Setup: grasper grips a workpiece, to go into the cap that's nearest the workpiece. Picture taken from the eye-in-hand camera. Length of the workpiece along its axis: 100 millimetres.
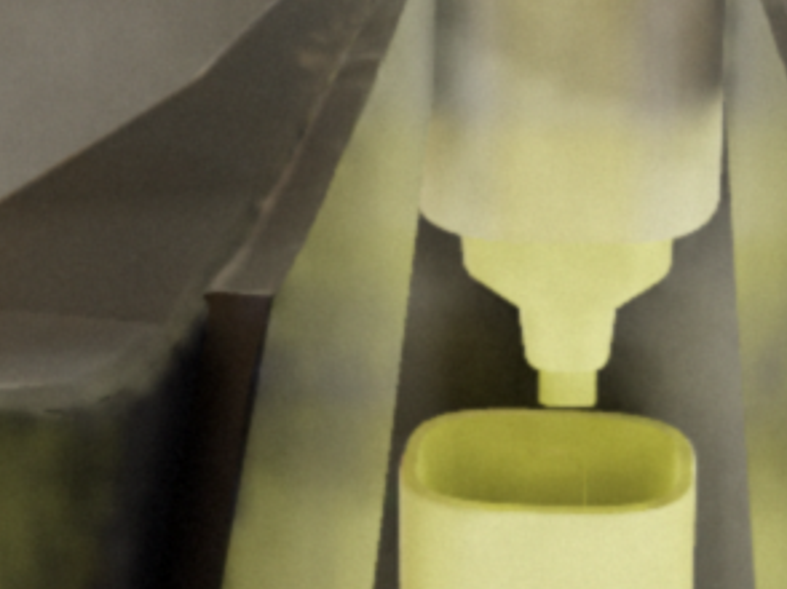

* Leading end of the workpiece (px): [567, 401]
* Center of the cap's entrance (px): [548, 459]
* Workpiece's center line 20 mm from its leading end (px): [567, 207]
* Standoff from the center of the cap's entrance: 2.7 mm
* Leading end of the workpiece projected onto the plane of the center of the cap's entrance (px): [567, 432]
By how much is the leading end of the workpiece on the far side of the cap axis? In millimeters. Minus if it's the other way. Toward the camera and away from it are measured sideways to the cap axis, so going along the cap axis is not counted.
4.2
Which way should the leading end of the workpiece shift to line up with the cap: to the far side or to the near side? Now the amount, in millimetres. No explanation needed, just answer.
4.2 mm to the near side
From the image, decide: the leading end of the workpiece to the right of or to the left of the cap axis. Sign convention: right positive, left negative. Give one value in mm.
1.5
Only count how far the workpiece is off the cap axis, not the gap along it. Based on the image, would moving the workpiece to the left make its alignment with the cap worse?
No
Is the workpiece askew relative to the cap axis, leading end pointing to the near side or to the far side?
Far side
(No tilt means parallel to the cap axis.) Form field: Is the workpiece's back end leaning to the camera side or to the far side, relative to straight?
The back end leans 16° to the camera side.
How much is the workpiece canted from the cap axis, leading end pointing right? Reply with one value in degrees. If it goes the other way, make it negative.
1
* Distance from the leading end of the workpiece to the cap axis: 4.5 mm
